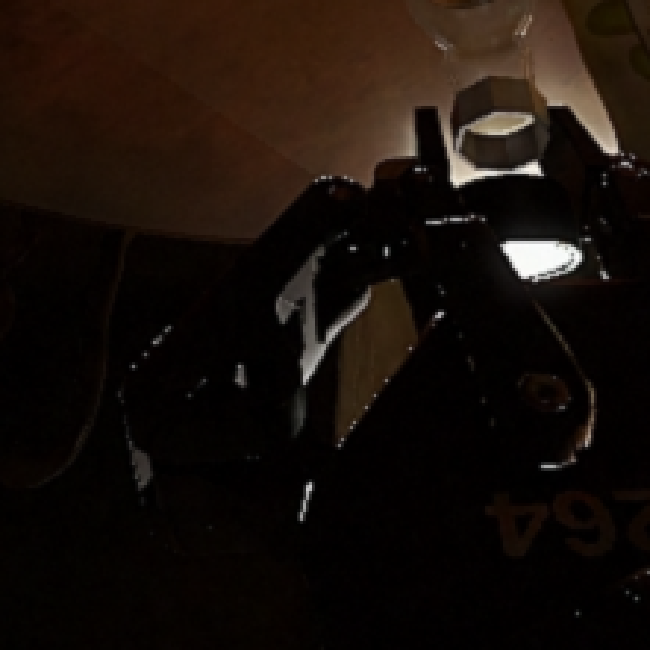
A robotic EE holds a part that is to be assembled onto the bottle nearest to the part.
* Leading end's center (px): (501, 200)
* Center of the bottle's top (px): (504, 143)
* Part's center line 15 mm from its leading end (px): (510, 257)
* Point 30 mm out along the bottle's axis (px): (521, 238)
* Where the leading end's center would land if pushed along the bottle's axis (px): (492, 146)
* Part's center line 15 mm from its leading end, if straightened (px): (509, 253)
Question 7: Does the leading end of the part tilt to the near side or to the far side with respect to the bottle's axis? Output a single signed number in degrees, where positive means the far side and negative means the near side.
-9.0
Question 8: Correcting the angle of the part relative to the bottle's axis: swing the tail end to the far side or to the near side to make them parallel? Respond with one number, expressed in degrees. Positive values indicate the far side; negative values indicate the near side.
-9.0
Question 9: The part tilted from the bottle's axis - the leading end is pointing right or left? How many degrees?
Left, 0.4°
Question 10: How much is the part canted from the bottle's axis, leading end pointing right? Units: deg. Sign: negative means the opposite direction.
-0.4
